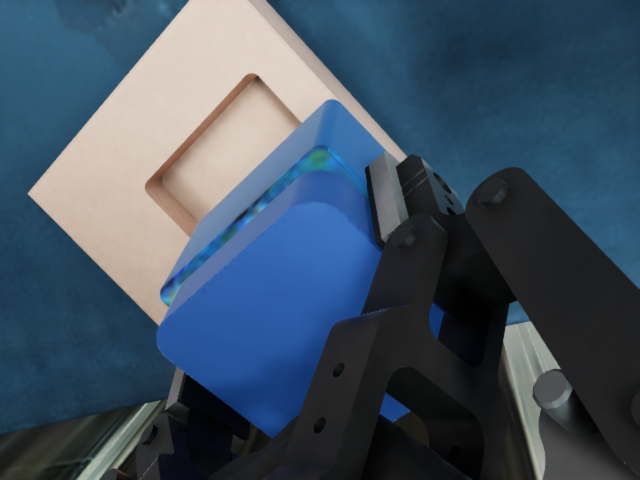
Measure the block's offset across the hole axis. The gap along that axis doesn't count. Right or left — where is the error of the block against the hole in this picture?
Right
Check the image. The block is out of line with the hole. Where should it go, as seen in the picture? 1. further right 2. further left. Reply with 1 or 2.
2
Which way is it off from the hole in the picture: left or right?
Right
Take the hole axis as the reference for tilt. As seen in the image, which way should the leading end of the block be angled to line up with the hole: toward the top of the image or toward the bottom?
bottom
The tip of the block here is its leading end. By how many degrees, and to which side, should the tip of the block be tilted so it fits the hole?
6° to the right
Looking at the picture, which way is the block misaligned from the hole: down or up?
Down
